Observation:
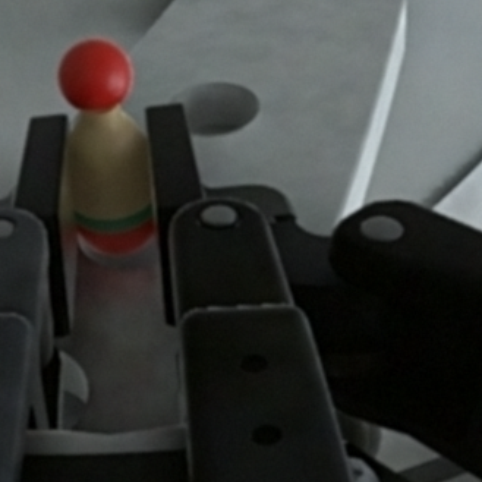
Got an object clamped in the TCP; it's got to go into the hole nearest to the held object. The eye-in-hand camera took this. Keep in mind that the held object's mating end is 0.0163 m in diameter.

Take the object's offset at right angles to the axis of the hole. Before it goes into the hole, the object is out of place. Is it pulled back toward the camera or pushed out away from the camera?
Pulled back
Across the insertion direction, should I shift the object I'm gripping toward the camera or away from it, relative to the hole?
I should shift it away from the camera.
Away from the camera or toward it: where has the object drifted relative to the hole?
Toward it
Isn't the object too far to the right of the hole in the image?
No
